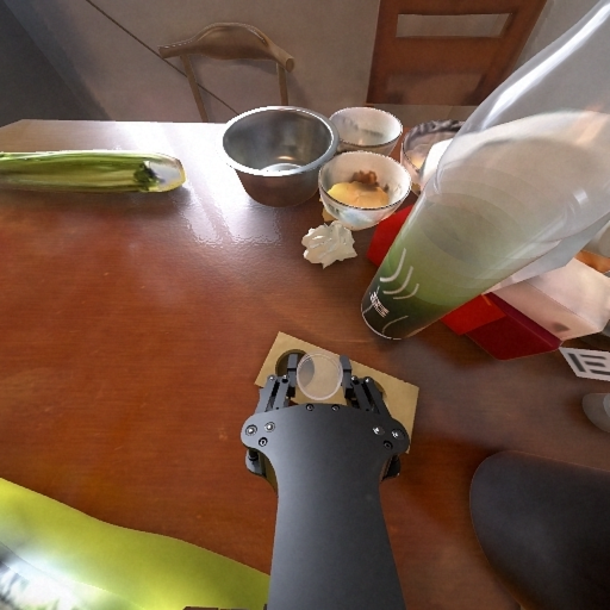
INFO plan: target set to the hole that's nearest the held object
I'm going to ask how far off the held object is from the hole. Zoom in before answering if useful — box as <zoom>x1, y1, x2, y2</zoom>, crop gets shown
<zoom>230, 300, 400, 470</zoom>
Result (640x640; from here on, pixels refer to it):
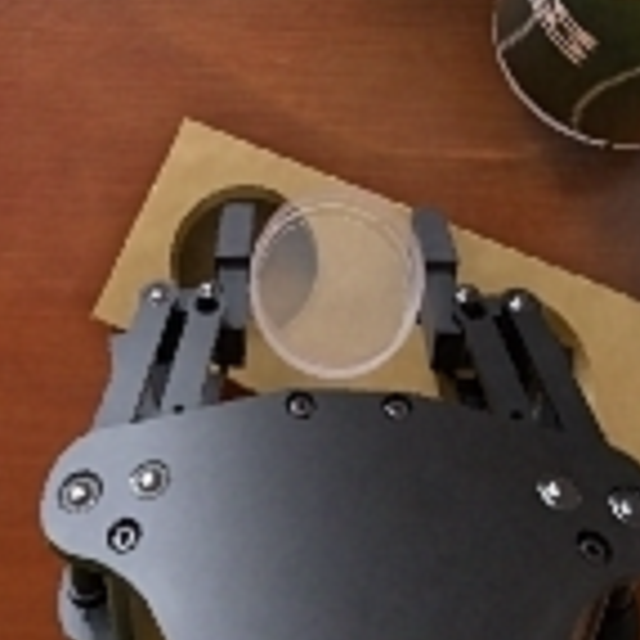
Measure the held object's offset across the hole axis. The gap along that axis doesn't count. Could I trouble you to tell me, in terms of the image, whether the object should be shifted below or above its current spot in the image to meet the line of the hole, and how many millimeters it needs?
Above, 10 mm
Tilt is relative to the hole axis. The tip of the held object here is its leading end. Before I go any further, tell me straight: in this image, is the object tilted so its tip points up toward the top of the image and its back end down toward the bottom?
No
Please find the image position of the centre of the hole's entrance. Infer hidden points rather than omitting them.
(243, 259)
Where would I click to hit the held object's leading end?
(331, 291)
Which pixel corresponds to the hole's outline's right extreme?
(318, 259)
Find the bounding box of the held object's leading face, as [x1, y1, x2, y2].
[256, 216, 407, 375]
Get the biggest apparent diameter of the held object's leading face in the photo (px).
160 px
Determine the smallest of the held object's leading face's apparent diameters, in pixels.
150 px
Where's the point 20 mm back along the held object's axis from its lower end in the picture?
(338, 271)
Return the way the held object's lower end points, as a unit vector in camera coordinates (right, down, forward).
[-0.01, 0.51, 0.86]
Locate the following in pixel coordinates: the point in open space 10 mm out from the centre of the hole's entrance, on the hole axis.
(242, 253)
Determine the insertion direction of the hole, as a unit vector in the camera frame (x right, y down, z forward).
[0.00, 0.43, 0.90]
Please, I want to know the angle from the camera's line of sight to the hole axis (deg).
8.3°
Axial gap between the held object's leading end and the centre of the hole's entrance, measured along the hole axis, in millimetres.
Unclear when looking along the axis: roughly 14 to 36 mm. A look from the side would settle it.
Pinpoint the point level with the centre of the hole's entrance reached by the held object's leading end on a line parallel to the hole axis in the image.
(327, 299)
